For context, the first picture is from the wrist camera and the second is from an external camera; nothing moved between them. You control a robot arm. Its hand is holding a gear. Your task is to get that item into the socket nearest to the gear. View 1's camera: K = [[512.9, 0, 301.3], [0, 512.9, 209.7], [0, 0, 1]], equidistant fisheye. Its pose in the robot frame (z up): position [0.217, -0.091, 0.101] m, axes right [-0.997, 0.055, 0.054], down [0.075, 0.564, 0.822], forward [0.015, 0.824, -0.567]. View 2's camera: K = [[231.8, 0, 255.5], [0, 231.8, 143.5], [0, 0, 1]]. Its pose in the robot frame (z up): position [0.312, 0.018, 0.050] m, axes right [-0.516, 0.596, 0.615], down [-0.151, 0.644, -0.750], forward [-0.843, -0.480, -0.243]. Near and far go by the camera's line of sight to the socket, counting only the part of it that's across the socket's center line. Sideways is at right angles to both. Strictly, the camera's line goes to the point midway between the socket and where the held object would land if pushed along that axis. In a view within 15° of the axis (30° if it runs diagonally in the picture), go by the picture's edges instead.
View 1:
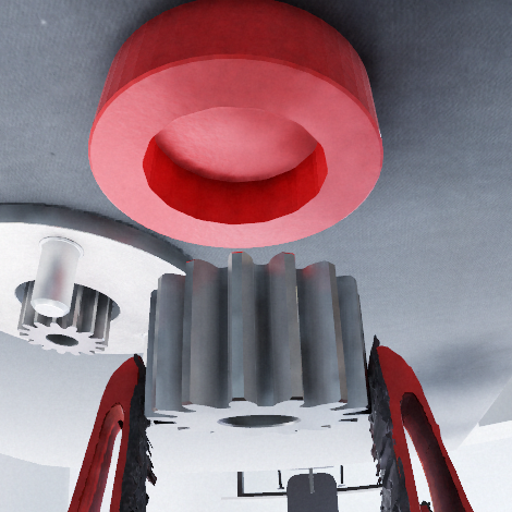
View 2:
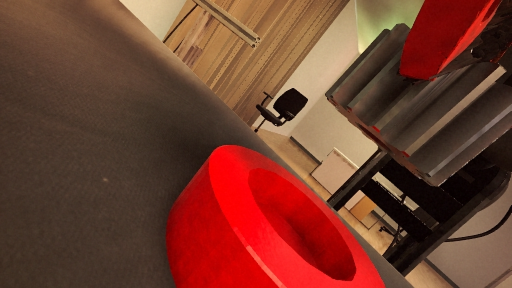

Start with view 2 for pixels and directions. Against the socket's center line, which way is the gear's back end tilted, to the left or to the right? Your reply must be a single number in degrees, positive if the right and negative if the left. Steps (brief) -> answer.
Leading end at (374, 138)
20 mm back along its center line: (425, 89)
If it were straight, that would be at (423, 87)
The difference has a component of 2.7 px to the right
At about 3.6 px/mm, that's 2.7 / 3.6 = 0.8 mm
Its back end leans asin(0.8 / 20) = 2° that way, so its leading end points to the left
Answer: +2
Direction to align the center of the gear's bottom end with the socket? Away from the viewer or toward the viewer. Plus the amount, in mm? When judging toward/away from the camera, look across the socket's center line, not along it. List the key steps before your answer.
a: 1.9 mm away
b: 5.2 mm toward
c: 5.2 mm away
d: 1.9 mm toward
View 2: leading end at (374, 138), socket at (301, 214)
View 1: leading end at (255, 298), socket at (234, 173)
Let g be the gap along the axis, d the offset away from view 2's camera, and s the offset to the right in view 2
s ≈ -0.5 mm
In view 2 it looks 34.0 mm out along the axis: 0.94 g + 0.33 d = 34.0
In view 1 it looks 4.7 mm across the axis (right is positive): 0.94 d + 0.34 s = 4.7
Solving: g = 34.4 mm, d = 5.2 mm
Answer: b
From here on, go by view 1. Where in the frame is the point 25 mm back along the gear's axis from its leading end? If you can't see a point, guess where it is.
(259, 419)
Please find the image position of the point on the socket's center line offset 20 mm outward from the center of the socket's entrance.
(233, 244)
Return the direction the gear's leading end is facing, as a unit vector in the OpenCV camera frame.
[-0.06, -0.84, 0.53]
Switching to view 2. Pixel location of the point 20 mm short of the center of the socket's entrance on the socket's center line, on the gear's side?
(343, 172)
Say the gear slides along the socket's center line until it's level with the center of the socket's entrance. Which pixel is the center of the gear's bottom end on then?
(303, 210)
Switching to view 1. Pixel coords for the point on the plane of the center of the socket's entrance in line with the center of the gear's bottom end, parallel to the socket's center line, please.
(254, 168)
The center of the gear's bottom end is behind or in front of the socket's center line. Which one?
In front
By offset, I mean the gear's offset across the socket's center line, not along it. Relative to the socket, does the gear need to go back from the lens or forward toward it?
Back from the lens, 2.2 mm.
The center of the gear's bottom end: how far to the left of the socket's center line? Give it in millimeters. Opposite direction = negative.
-4.8
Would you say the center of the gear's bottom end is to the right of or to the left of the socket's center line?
Right
